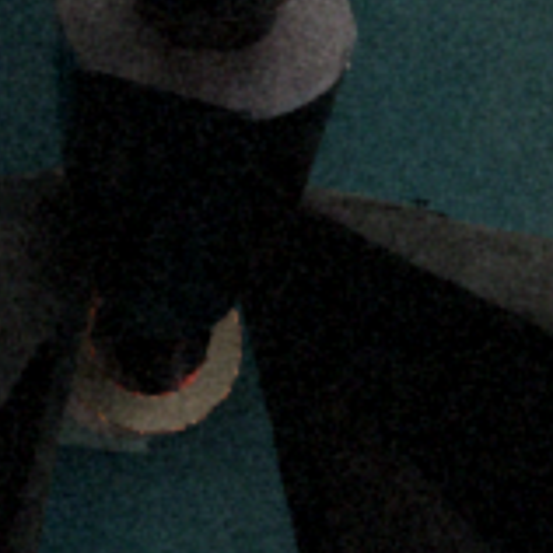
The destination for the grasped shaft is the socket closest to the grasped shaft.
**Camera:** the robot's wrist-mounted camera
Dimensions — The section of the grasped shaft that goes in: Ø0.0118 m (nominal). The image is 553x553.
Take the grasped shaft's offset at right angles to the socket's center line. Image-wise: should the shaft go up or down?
Up
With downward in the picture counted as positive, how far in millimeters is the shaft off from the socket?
+2.2 mm
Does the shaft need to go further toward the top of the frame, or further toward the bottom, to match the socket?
Further toward the top
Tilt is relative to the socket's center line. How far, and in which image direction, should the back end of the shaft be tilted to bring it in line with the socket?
13.4° to the right
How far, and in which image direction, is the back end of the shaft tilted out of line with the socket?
13.4° to the left
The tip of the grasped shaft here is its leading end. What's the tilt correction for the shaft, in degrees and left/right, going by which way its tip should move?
13.4° left
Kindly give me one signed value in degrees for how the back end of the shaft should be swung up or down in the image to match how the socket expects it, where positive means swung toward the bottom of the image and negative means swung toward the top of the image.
+10.1°
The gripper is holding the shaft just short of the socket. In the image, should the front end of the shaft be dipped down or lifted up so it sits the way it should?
up
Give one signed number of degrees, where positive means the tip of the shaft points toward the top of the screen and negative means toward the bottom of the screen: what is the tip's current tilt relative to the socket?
-10.1
